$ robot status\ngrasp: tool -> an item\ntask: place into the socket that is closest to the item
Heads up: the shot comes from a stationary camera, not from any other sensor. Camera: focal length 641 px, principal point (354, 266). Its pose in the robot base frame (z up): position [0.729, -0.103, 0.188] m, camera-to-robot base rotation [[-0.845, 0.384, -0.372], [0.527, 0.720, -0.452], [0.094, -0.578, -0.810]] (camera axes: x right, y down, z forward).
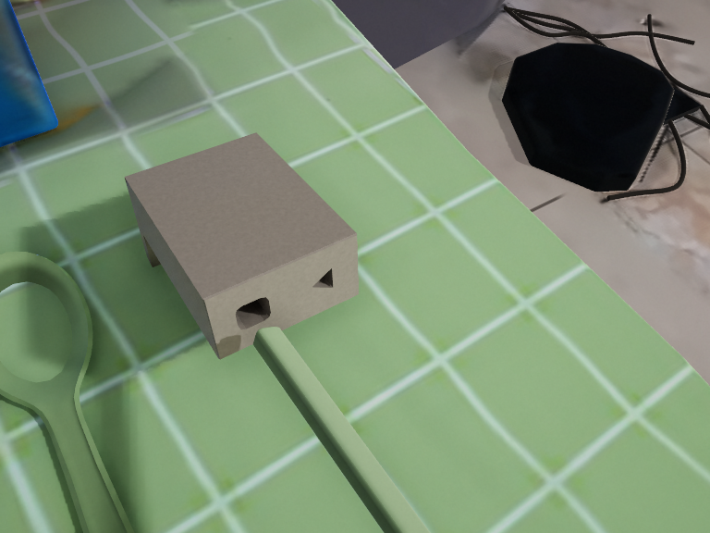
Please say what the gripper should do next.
Twist the item 22.6 degrees counterclockwise, as seen from its rear end. Then slide it straight in.

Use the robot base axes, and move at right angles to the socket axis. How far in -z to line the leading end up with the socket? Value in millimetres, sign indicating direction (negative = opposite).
-0.1

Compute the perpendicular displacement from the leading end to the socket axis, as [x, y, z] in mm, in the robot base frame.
[-0.7, 0.0, 0.1]

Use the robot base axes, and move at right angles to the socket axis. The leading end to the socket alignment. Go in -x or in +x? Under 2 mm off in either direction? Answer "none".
none

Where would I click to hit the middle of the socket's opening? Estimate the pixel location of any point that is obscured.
(253, 313)

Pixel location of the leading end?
(264, 334)

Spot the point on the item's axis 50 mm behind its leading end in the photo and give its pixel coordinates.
(378, 492)

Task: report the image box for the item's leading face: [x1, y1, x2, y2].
[250, 323, 279, 345]

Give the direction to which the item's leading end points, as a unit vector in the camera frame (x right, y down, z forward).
[-0.54, -0.56, 0.63]

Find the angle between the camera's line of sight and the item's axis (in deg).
50.3 degrees

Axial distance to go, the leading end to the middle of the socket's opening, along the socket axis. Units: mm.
7.8 mm

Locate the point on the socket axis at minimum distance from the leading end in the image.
(267, 333)

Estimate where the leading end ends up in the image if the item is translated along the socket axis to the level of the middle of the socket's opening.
(251, 315)

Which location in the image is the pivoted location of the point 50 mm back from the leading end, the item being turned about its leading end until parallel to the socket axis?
(377, 495)

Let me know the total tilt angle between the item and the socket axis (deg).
0.8 degrees
